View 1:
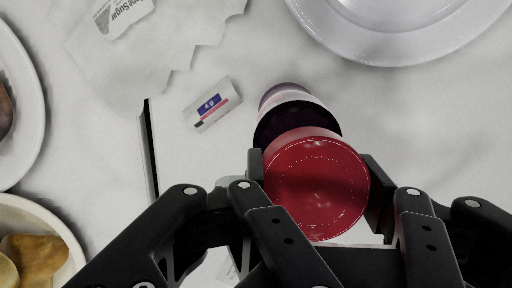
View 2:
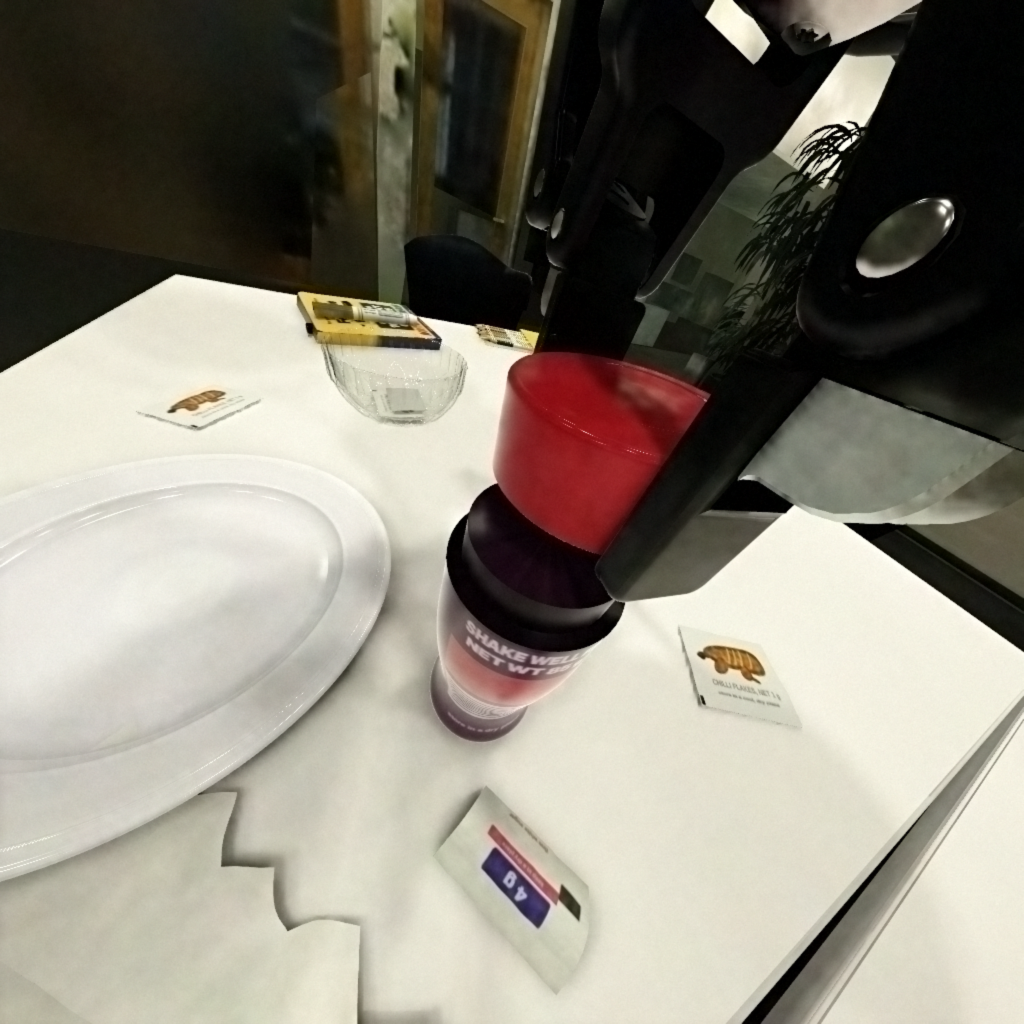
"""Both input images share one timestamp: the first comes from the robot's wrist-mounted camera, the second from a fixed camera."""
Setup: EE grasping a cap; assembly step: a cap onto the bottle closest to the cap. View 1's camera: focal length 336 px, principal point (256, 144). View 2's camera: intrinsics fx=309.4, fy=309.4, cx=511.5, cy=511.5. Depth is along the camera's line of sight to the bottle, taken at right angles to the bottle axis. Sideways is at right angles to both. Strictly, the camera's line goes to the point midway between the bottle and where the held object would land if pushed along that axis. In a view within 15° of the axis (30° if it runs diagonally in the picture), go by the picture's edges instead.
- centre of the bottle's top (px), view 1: (299, 151)
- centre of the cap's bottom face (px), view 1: (307, 176)
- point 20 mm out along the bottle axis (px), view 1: (303, 164)
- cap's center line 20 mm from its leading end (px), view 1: (314, 192)
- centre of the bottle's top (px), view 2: (552, 531)
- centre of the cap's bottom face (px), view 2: (597, 478)
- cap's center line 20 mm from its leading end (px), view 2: (635, 394)
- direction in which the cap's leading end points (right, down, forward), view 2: [-0.18, 0.73, 0.66]
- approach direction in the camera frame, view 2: [-0.23, 0.71, 0.66]
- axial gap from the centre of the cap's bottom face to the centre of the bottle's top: 14.1 mm
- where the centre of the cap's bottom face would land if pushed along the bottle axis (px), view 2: (575, 520)
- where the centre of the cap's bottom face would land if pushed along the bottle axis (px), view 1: (304, 165)

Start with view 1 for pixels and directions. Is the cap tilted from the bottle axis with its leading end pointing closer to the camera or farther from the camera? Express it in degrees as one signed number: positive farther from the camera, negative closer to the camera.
2

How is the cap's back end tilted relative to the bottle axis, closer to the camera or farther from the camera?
closer

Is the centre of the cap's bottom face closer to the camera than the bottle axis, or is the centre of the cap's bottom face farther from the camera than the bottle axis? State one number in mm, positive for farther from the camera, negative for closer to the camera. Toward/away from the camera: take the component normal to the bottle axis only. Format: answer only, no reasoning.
8.7

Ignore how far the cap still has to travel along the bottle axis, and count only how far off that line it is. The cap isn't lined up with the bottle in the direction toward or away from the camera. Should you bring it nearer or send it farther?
Nearer

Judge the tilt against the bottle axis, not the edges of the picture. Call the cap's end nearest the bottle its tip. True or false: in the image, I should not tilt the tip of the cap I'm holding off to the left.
True

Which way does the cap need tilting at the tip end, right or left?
Right

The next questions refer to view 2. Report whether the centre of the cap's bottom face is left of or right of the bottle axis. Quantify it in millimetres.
right, 3.9 mm

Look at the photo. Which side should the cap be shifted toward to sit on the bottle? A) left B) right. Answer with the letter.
A
